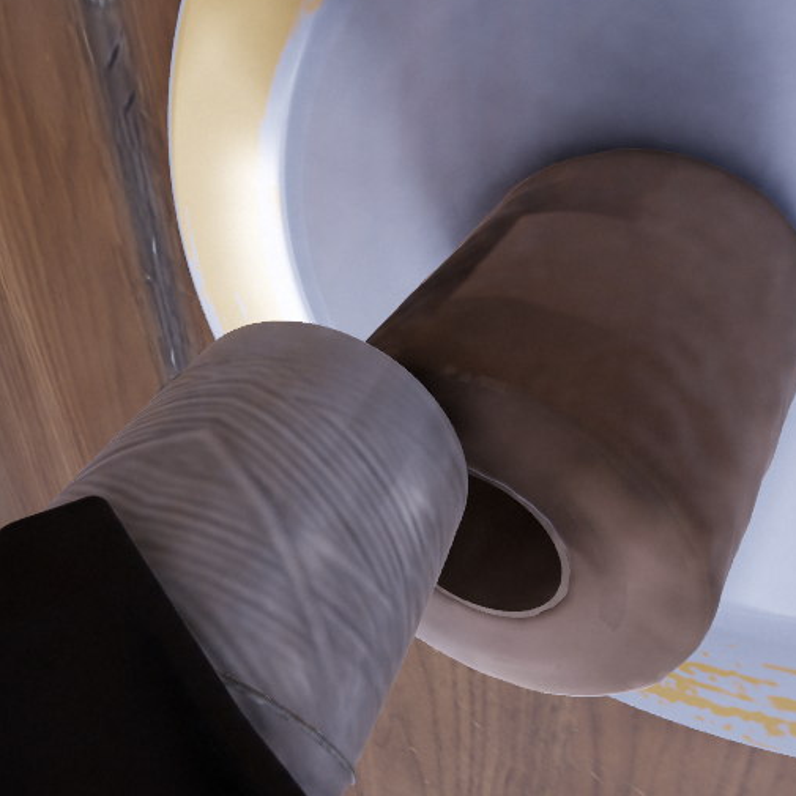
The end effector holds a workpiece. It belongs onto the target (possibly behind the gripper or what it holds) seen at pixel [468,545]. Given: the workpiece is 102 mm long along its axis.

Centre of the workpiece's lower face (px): (325, 437)
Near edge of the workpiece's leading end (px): (380, 342)
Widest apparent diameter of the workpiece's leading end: 290 px
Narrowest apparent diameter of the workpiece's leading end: 193 px
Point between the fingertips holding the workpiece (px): (37, 631)
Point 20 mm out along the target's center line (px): (412, 631)
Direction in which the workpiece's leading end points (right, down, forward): [0.52, -0.57, 0.64]
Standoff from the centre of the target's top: 6.5 mm
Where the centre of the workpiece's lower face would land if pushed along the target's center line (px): (346, 414)
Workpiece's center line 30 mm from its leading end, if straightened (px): (216, 559)
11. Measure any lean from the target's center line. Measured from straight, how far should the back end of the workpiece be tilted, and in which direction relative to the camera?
3°, away from the camera
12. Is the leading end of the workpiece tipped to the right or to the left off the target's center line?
Left
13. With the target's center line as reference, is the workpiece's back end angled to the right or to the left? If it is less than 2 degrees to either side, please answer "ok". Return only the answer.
Right
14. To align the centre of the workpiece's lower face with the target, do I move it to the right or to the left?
Right
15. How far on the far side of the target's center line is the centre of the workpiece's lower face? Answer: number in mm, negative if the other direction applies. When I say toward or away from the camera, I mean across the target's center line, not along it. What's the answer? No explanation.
-8.5
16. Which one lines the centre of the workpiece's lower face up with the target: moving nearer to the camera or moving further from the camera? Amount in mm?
Further, 8.5 mm
